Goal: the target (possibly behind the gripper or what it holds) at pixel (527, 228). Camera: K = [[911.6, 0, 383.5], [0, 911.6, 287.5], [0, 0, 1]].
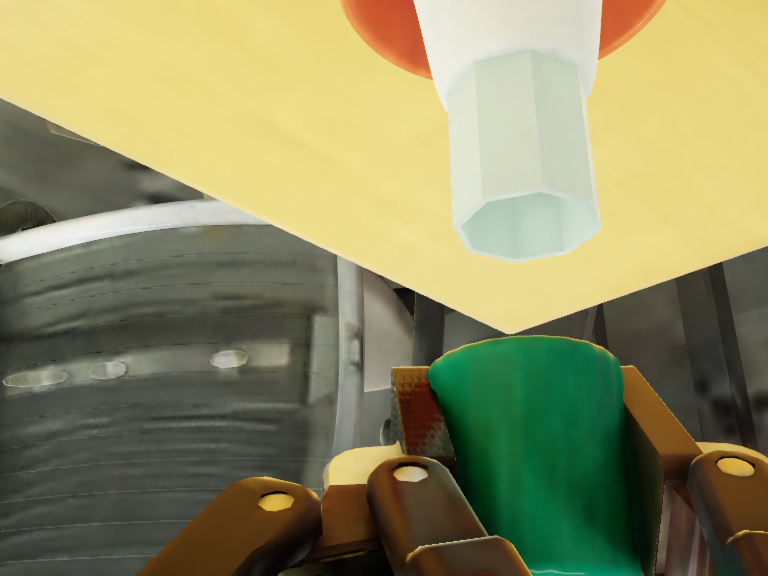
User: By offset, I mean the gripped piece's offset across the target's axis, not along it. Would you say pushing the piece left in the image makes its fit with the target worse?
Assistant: Yes
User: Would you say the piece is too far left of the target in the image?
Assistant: Yes
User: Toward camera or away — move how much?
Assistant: 2.4 mm away from the camera.
